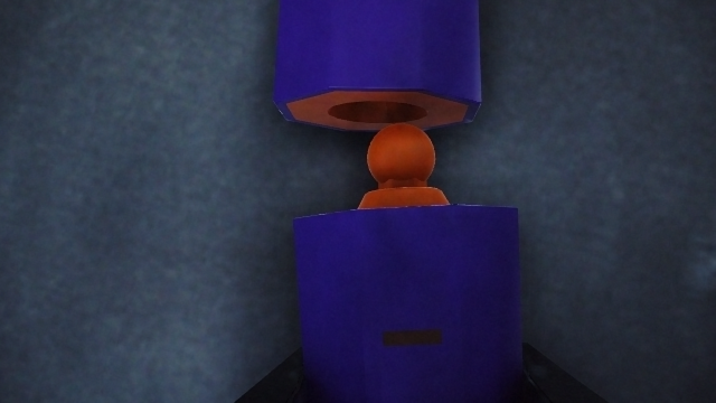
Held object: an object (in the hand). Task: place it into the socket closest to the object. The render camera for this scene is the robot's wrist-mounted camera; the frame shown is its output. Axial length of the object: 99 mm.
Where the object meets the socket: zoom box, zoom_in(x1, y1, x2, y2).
zoom_in(200, 53, 550, 403)
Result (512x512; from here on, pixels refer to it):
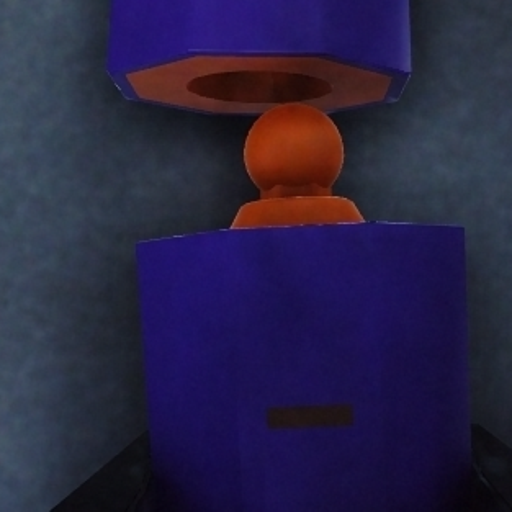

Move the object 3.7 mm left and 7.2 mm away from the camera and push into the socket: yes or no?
No. Swing the object's rear end 4 degrees left, pivoting on its leading end. Then make that move, and push it straight in.

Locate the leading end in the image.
(291, 104)

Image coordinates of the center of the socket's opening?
(259, 87)

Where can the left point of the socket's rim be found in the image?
(188, 86)

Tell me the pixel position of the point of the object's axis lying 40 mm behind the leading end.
(310, 471)

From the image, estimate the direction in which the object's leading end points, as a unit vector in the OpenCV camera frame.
[-0.05, -0.99, 0.10]

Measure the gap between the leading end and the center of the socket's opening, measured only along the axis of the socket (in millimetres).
3.4 mm

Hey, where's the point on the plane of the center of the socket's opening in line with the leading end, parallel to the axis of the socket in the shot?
(291, 74)

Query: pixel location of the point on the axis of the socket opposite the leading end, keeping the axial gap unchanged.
(259, 115)

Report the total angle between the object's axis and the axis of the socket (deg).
4 degrees
